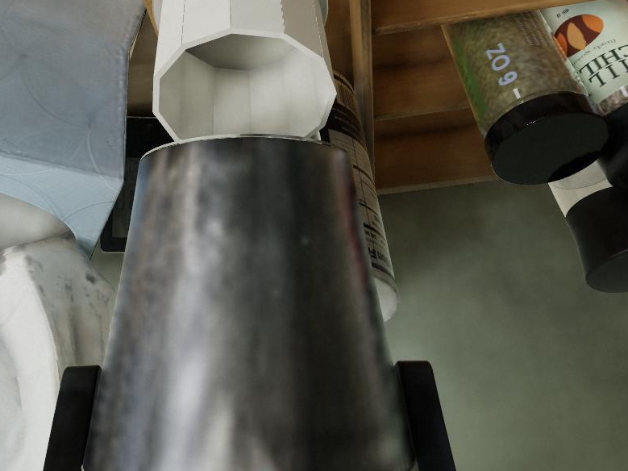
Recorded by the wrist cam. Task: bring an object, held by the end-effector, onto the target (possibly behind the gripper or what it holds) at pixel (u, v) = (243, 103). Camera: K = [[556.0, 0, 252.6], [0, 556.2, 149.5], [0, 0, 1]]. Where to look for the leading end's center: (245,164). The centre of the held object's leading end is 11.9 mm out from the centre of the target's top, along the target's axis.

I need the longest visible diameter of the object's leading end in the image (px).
213
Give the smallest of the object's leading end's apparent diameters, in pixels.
54
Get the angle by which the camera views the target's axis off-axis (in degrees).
45
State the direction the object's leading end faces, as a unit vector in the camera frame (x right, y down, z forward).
[-0.02, -0.96, 0.27]
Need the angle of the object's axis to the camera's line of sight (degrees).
76
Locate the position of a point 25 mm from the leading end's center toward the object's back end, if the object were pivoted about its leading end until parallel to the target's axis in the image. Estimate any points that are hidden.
(249,262)
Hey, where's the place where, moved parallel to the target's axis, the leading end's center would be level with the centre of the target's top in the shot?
(244,126)
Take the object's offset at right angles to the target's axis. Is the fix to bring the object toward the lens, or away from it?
Toward the lens, 8.1 mm.
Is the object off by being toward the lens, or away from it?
Away from the lens, 8.1 mm.
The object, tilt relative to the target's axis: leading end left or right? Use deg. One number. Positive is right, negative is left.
+1
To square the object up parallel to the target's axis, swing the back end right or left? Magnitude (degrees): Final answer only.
1° right
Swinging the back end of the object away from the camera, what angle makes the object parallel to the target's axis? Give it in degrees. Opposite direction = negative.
-25
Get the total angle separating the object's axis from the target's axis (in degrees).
25
